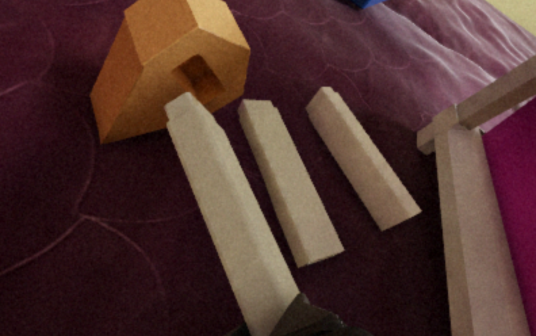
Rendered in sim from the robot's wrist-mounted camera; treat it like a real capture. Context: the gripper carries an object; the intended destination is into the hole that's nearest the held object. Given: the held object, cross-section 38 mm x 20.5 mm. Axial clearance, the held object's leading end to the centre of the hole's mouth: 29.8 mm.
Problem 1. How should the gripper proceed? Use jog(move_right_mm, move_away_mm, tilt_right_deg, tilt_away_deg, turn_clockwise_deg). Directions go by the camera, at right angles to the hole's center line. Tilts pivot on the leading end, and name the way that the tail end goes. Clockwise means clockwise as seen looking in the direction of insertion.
jog(12.2, 11.5, -2, -4, -1)
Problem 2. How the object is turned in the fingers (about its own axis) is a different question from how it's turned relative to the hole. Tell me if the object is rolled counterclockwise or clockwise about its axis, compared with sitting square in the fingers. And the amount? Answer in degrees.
Clockwise, 1°
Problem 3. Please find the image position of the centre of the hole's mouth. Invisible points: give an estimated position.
(200, 82)
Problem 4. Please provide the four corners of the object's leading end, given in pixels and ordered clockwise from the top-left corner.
(162, 106), (188, 90), (214, 117), (193, 130)
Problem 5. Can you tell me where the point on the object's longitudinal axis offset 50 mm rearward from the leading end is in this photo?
(223, 187)
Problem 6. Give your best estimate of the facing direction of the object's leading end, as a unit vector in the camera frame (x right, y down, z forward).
[-0.41, -0.87, 0.26]
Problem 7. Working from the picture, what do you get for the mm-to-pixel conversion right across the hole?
1.5
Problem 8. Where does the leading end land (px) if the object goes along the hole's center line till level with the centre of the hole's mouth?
(176, 75)
